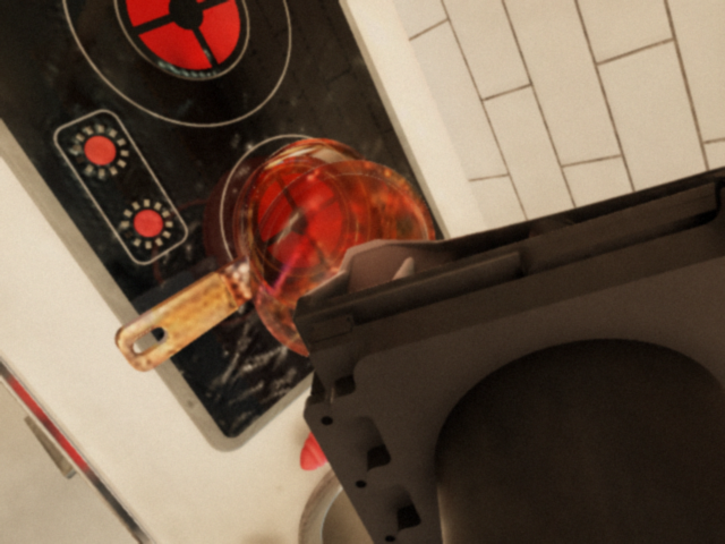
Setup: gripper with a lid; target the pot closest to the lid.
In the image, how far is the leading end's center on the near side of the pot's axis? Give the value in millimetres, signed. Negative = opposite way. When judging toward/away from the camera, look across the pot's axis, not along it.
+19

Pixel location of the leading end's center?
(348, 263)

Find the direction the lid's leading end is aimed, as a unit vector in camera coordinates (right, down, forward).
[-0.46, -0.26, 0.85]

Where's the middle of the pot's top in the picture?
(325, 227)

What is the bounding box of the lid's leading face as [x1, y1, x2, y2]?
[248, 159, 433, 358]

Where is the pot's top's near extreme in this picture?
(245, 228)

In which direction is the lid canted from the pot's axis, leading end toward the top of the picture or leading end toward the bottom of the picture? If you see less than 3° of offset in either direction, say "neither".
Up

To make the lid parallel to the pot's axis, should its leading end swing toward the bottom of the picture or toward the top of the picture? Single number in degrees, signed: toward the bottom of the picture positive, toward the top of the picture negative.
+13

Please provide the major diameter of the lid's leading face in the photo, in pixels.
205

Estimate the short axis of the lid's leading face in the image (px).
177

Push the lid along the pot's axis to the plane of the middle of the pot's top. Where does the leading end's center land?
(293, 262)

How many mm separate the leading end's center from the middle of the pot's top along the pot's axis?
49 mm

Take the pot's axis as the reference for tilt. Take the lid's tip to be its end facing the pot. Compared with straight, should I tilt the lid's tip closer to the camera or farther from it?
Closer to the camera.
